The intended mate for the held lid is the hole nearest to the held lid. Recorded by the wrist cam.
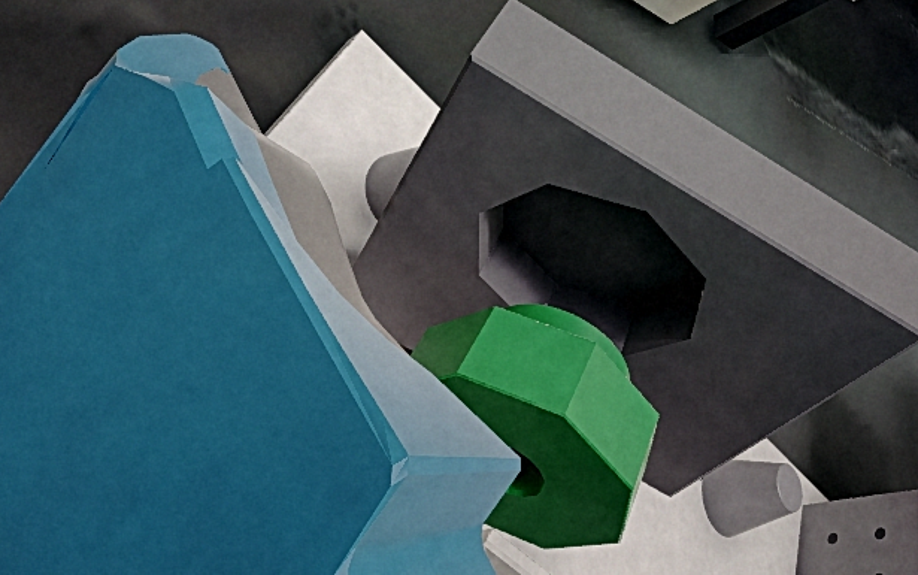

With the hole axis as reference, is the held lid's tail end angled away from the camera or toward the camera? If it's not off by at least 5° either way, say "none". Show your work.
Leading end at (557, 358)
10 mm back along its center line: (535, 403)
If it were straight, that would be at (538, 405)
The difference has a component of 0.7 px toward the camera
At about 3.02 px/mm, that's 0.7 / 3.02 = 0.2 mm
Its tail end leans asin(0.2 / 10) = 1° that way, so its leading end points away from the camera
So: none

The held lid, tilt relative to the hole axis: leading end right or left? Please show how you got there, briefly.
Leading end at (557, 358)
10 mm back along its center line: (535, 403)
If it were straight, that would be at (538, 405)
The difference has a component of 3.6 px left
At about 5.78 px/mm, that's 3.6 / 5.78 = 0.6 mm
Its tail end leans asin(0.6 / 10) = 3° that way, so its leading end points right
So: Right

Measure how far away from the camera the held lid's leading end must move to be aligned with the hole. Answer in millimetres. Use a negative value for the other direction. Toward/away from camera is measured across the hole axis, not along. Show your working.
Leading end at (557, 358), hole at (586, 277)
Gap along the axis ≈ 19.8 mm
Pushed straight in, it lands at (589, 276)
Its miss has a component of 1.4 px toward the camera
Scale that way ≈ 3.14 px/mm
Offset = 1.4 / 3.14 = 0.4 mm
So: 0.4
